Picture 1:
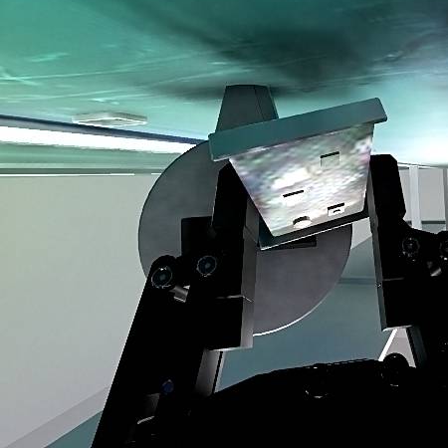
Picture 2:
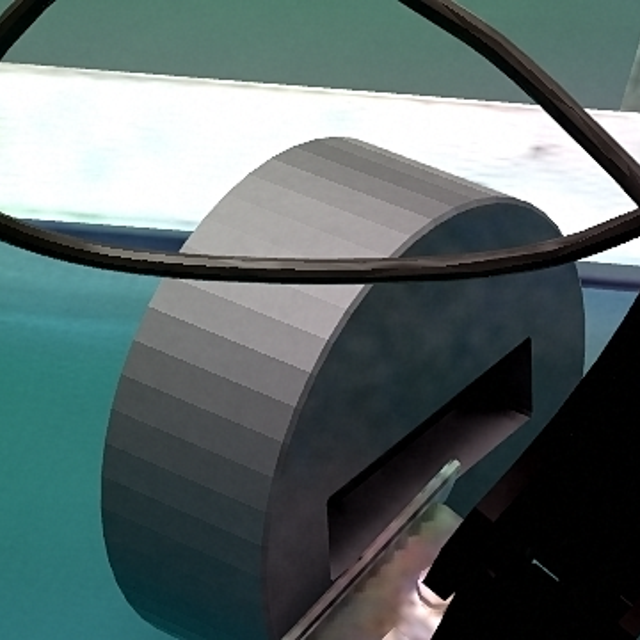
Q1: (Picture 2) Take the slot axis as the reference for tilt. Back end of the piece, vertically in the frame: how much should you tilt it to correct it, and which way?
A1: 16°, up

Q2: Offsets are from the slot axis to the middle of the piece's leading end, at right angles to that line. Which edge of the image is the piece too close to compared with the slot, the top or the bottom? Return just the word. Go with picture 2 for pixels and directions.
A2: bottom

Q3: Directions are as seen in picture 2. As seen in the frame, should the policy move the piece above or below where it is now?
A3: Above

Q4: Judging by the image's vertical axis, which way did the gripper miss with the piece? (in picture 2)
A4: Down

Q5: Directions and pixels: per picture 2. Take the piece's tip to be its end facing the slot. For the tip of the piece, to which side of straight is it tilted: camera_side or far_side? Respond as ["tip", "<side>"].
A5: ["tip", "camera_side"]

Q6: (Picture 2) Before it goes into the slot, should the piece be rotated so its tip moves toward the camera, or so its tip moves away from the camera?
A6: It should be rotated so its tip moves away from the camera.

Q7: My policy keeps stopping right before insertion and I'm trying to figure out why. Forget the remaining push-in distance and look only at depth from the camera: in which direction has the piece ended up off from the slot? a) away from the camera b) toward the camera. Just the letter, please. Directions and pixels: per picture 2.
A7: b
